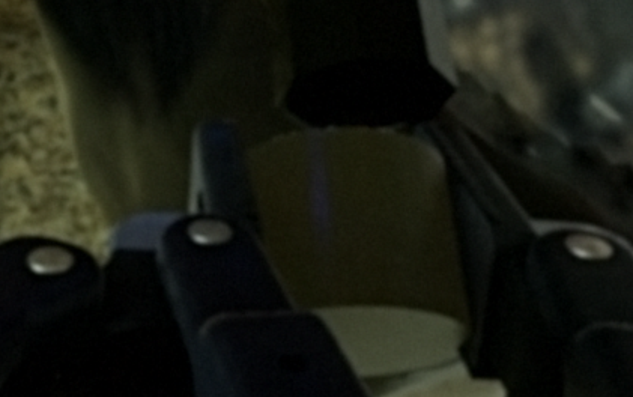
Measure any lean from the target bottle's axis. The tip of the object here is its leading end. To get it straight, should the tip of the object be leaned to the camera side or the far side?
Lean it 3° to the camera side.

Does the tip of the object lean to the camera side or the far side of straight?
It leans to the far side, by 3°.

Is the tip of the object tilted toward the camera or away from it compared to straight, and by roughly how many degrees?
Away from the camera, 3°

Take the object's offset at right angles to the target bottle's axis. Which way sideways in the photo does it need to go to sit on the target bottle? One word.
right

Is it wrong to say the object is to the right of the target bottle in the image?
Yes

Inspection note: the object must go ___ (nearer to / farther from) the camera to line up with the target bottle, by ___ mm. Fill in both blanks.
Nearer to, 5.2 mm
